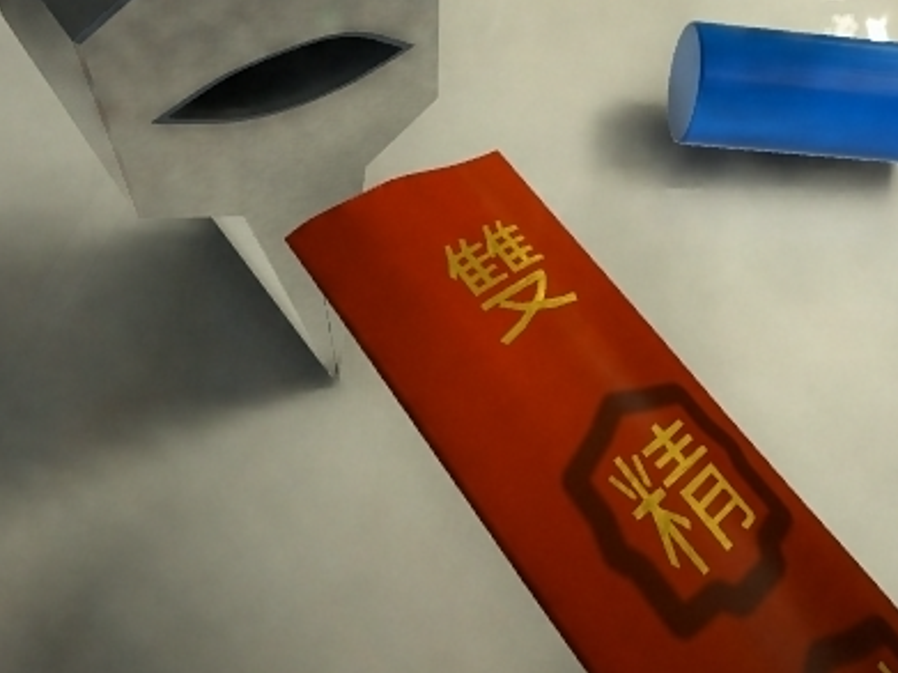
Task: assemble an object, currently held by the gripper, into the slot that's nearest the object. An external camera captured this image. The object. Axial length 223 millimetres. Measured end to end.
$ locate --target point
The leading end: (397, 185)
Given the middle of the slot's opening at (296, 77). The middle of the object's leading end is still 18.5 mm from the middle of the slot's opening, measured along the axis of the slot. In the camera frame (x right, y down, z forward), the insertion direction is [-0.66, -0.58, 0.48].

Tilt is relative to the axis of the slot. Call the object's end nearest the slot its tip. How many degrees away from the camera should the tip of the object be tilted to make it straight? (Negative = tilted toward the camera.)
10°
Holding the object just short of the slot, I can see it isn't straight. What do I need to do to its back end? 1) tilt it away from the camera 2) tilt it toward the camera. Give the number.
2
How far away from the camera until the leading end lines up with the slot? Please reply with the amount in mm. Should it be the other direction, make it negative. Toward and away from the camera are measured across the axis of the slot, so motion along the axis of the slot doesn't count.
-3.8
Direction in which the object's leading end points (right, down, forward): [-0.62, -0.71, 0.32]
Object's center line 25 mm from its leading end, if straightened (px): (547, 340)
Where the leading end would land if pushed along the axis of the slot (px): (311, 97)
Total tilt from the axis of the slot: 12°
